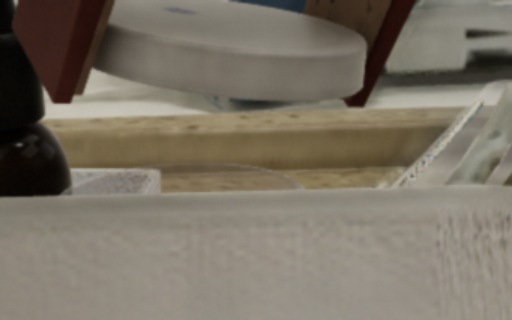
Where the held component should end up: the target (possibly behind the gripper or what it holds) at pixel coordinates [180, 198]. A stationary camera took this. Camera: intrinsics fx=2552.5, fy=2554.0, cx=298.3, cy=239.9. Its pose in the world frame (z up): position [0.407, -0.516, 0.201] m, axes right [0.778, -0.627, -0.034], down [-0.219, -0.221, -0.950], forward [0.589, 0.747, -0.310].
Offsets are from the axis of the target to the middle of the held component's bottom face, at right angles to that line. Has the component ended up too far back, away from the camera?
No
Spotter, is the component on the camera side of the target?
Yes
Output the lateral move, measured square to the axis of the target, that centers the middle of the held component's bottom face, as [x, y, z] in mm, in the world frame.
[3.0, 18.3, 0.0]
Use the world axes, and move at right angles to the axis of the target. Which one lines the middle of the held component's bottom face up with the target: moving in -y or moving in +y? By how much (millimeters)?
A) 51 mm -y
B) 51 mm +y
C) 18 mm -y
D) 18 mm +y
D
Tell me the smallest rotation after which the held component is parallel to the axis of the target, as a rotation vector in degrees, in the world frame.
[-3, -10, 0]
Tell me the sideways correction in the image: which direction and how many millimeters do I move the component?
Left, 8 mm
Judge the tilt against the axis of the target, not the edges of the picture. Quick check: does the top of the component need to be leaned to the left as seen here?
Yes.
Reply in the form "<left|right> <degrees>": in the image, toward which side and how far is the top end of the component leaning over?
right 9
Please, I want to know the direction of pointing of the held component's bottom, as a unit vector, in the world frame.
[-0.17, 0.05, -0.99]
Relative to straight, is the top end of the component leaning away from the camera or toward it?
It leans 3 degrees away from the camera.
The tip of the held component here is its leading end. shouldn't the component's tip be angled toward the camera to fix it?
no
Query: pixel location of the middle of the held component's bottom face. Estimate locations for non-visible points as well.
x=218, y=68
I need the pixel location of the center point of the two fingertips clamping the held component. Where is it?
x=192, y=63
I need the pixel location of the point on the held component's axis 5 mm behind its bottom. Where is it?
x=221, y=42
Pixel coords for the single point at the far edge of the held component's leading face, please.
x=214, y=43
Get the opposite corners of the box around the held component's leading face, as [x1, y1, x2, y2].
[73, 38, 362, 101]
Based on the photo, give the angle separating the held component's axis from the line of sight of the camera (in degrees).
80 deg
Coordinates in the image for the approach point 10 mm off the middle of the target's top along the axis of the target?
x=177, y=148
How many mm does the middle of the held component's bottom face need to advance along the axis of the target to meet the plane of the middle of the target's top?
30 mm
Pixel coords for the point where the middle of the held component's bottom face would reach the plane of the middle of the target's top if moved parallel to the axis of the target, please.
x=224, y=221
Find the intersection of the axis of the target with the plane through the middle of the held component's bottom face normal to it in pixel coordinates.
x=172, y=49
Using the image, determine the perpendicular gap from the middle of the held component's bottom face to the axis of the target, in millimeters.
19 mm
